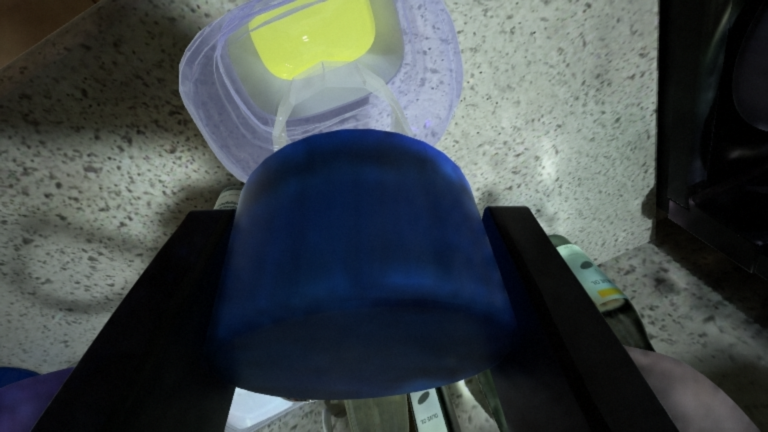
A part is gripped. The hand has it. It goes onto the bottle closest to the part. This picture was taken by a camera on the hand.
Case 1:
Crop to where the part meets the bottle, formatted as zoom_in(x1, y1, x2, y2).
zoom_in(110, 22, 520, 432)
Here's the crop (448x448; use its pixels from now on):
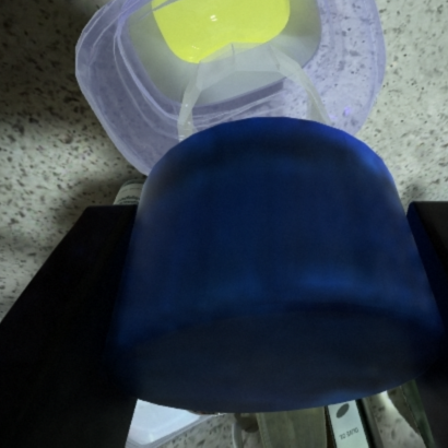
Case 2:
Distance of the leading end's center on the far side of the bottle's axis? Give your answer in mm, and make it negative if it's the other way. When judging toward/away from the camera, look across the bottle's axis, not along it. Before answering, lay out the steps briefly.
Leading end at (272, 213), bottle at (257, 143)
Gap along the axis ≈ 29.5 mm
Pushed straight on, it lands at (257, 142)
Its miss has a component of 1.1 px nearer to the camera
Scale that way ≈ 3.95 px/mm
Offset = 1.1 / 3.95 = 0.3 mm
Answer: -0.3
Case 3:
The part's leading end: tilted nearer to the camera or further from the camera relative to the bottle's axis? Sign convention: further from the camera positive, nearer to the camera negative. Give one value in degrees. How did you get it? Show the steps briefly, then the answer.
Leading end at (272, 213)
20 mm back along its center line: (277, 327)
If it were straight, that would be at (290, 303)
The difference has a component of 25.9 px further from the camera
At about 4.91 px/mm, that's 25.9 / 4.91 = 5.3 mm
Its rear end leans asin(5.3 / 20) = 15° that way, so its leading end points nearer to the camera
Answer: -15
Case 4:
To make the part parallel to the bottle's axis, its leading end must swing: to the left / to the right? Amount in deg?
7 deg left
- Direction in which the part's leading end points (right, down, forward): [-0.08, -0.78, 0.62]
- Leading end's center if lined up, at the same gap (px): (272, 215)
